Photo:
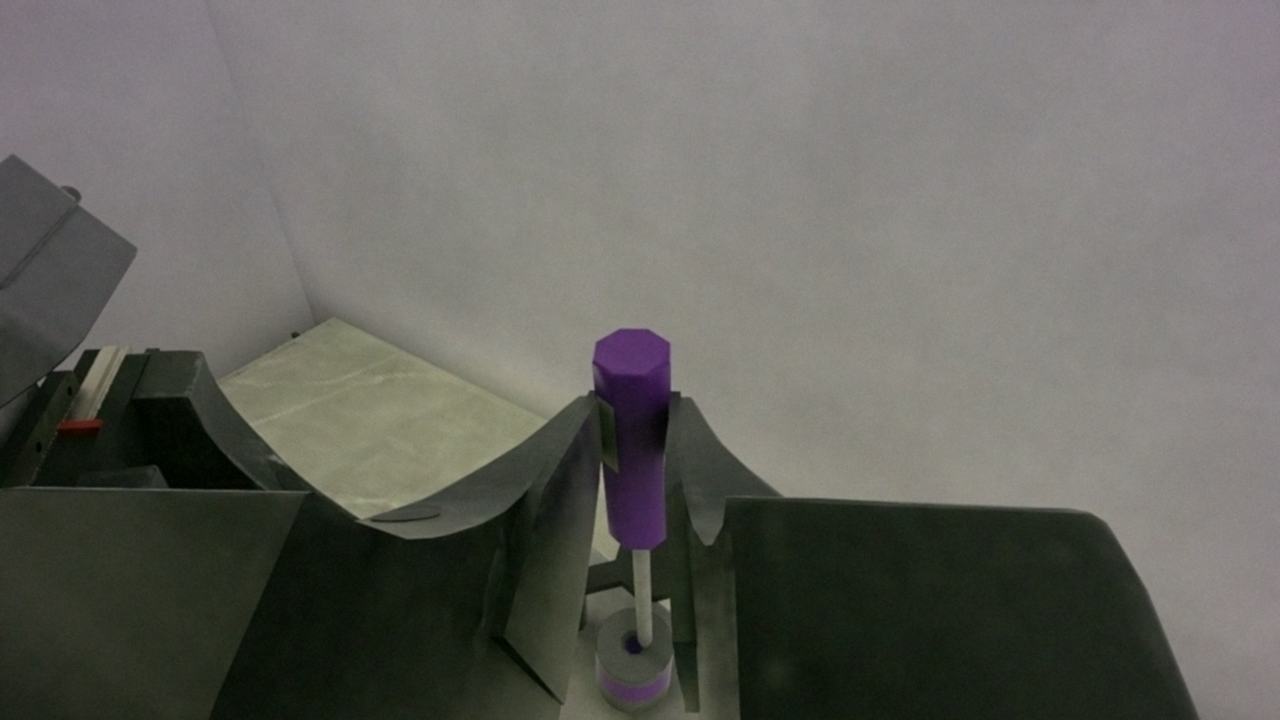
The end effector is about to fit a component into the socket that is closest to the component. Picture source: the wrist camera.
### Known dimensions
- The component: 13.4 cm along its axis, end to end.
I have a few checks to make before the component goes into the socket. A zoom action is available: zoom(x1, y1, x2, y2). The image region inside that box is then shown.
zoom(580, 580, 690, 690)
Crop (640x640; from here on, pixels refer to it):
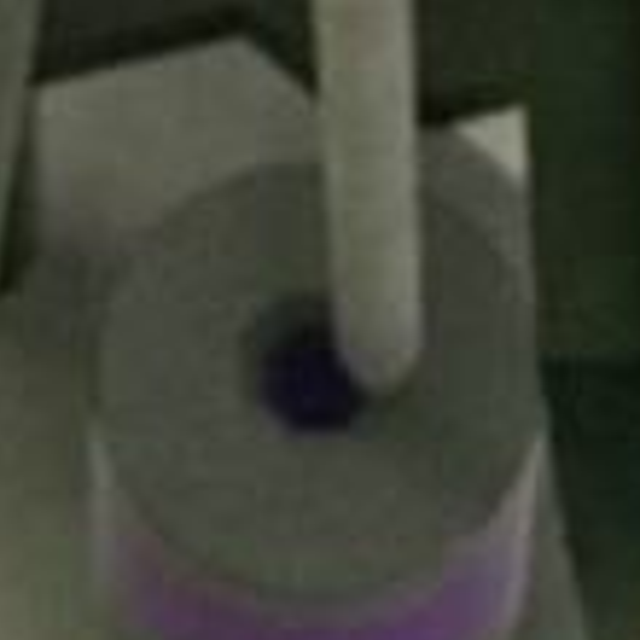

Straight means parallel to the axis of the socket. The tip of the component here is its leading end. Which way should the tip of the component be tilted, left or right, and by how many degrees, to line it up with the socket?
Left, 3 degrees

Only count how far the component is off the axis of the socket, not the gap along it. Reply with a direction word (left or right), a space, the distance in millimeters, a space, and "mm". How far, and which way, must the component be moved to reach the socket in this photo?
left 4 mm

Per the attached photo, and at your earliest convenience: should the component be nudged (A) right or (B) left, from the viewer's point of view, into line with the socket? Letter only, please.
B

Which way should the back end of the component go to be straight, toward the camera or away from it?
Away from the camera, by 3°.

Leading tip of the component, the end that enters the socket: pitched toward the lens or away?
Away

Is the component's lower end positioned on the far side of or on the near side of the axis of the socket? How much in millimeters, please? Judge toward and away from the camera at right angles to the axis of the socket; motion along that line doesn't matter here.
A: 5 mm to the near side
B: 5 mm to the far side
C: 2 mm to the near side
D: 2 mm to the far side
C

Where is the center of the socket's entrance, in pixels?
(319, 365)

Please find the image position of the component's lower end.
(379, 373)

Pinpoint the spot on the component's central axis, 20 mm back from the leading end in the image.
(371, 206)

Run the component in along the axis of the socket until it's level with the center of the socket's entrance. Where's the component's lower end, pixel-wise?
(377, 393)
